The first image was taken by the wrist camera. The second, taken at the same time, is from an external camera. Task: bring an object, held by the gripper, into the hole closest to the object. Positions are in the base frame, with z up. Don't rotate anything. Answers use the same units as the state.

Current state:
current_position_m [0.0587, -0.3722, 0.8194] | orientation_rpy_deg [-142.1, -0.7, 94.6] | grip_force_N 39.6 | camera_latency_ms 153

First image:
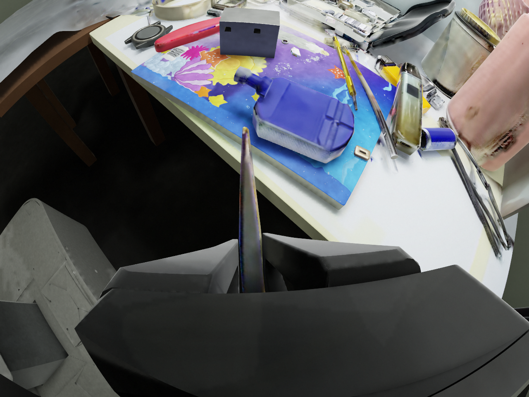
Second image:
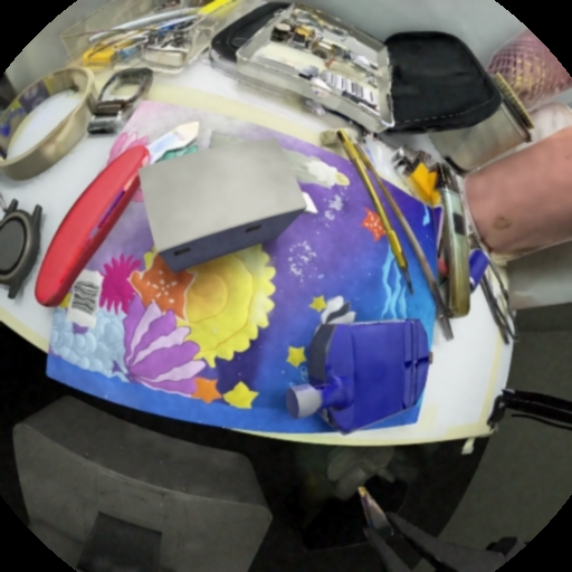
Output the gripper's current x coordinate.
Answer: 0.0587
